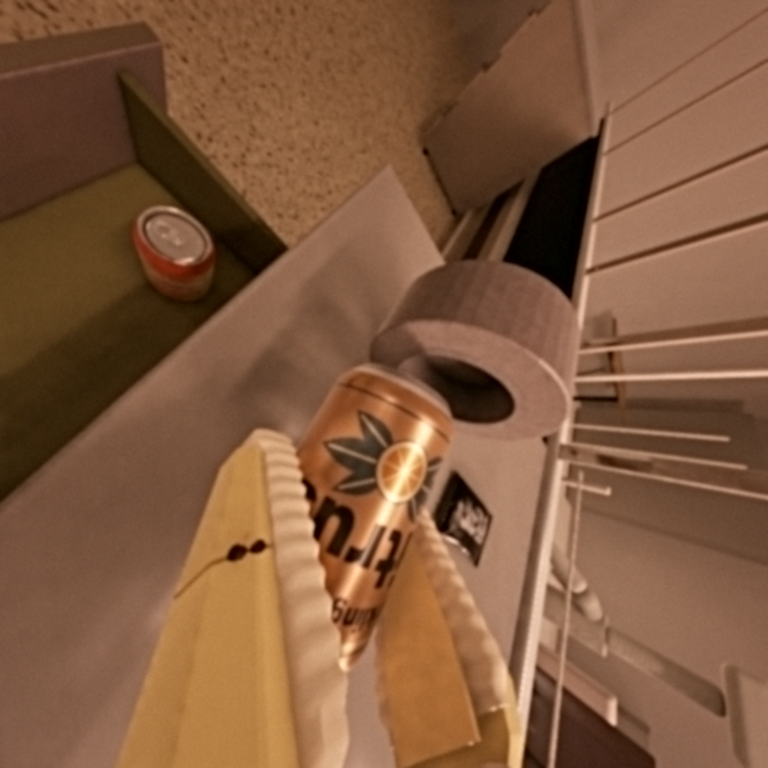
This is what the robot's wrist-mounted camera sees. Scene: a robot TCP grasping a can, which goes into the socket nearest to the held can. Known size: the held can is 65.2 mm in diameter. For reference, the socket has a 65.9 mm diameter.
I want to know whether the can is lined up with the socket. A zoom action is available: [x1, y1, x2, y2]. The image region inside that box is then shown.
[220, 190, 630, 600]
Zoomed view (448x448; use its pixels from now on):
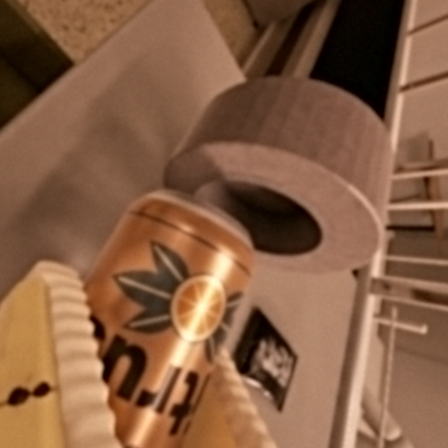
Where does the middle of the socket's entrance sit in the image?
(251, 222)
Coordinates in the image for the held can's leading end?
(199, 219)
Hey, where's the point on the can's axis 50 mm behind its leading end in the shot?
(150, 316)
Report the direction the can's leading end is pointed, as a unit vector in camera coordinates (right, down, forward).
[0.46, -0.85, 0.27]
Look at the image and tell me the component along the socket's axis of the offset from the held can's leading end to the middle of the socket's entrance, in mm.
14.1 mm
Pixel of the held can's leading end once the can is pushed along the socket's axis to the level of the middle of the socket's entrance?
(211, 197)
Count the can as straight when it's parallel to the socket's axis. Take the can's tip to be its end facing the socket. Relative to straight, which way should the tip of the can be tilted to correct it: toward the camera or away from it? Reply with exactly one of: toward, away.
away
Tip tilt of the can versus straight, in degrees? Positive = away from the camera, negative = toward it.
-9°
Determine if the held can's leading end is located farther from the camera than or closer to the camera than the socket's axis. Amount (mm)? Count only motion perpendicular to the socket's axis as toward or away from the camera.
Closer, 7.3 mm
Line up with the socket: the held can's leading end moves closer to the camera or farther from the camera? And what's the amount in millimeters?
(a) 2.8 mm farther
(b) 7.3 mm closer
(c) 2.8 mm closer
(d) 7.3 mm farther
d
